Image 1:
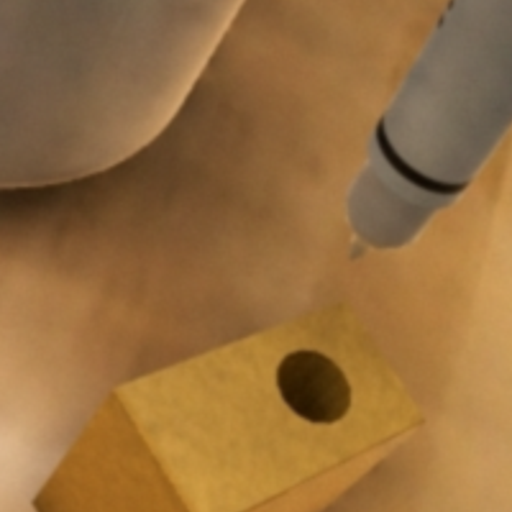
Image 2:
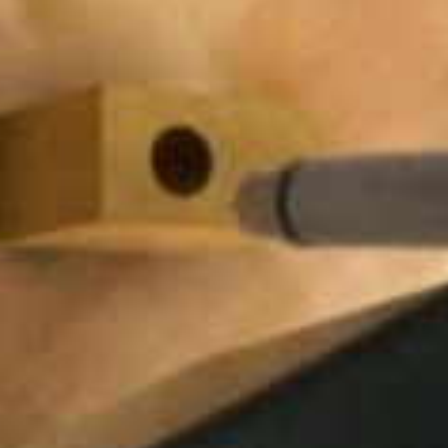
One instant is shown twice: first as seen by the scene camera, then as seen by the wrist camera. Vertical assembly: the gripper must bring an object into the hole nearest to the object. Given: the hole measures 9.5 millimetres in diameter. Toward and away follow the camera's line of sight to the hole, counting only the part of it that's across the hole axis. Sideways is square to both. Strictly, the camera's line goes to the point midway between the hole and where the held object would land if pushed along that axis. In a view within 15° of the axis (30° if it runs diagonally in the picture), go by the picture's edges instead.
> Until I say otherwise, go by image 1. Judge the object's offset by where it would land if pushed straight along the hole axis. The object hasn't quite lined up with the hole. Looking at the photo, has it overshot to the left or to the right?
It has overshot to the left.

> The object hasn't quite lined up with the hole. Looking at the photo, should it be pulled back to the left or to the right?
It should be pulled back to the right.

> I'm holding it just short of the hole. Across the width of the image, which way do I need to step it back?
To the right.

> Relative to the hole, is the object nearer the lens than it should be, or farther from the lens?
Farther

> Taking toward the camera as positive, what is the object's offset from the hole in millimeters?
-5 mm

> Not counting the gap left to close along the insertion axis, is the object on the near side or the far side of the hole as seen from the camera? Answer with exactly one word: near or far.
far

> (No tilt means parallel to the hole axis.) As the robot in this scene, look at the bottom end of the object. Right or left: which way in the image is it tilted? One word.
right

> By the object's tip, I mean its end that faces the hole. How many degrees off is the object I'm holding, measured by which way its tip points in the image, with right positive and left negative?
5°
